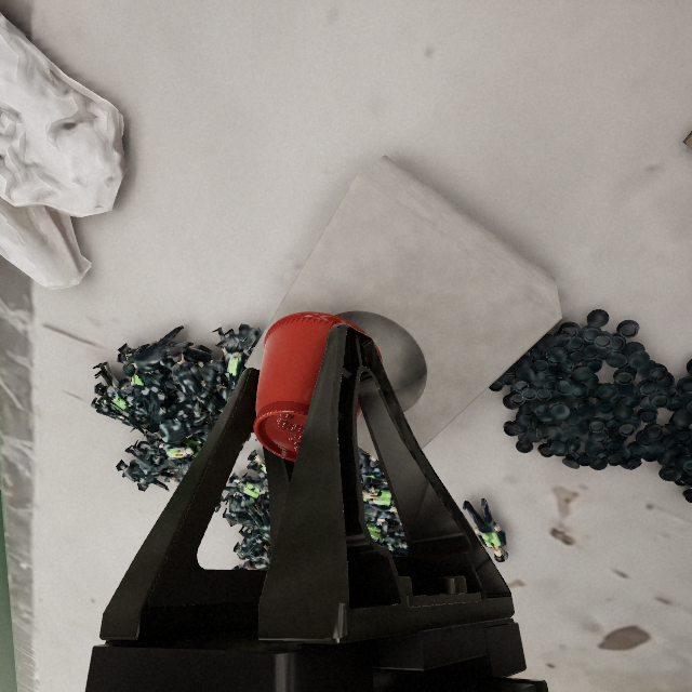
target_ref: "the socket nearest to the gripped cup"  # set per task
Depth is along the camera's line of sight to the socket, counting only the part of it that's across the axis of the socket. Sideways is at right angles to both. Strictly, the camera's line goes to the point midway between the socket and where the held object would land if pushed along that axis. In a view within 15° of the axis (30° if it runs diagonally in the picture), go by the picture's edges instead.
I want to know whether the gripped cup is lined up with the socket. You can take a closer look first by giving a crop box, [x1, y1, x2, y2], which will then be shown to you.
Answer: [220, 120, 550, 450]
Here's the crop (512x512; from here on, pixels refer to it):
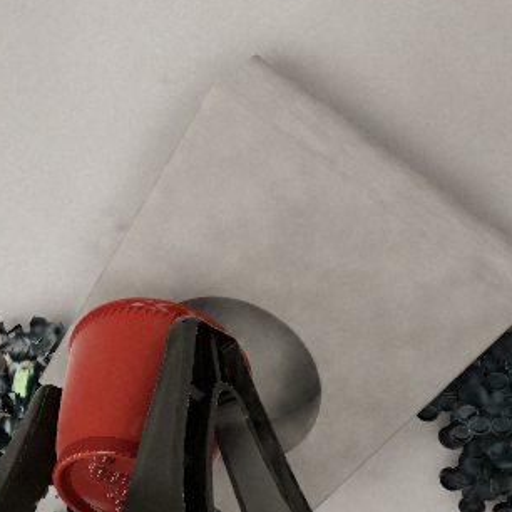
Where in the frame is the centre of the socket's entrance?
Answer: [224, 385]
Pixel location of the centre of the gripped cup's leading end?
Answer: [160, 368]
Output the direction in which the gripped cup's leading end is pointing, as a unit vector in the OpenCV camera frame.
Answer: [0.20, -0.69, 0.69]
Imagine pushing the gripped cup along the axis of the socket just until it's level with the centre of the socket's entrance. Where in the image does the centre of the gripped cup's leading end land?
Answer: [177, 343]
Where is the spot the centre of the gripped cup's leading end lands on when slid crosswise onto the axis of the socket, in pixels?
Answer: [210, 411]
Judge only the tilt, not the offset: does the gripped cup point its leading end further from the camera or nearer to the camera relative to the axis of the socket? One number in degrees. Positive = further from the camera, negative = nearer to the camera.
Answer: -11
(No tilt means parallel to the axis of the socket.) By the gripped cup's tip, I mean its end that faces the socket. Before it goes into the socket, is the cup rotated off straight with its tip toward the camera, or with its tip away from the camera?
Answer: It's rotated with its tip toward the camera.
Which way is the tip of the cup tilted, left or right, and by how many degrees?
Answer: Left, 12 degrees
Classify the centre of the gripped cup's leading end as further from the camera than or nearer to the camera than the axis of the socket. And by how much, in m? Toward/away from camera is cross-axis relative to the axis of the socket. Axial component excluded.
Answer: nearer, 0.0028 m
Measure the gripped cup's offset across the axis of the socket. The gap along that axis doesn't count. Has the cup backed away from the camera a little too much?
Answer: No
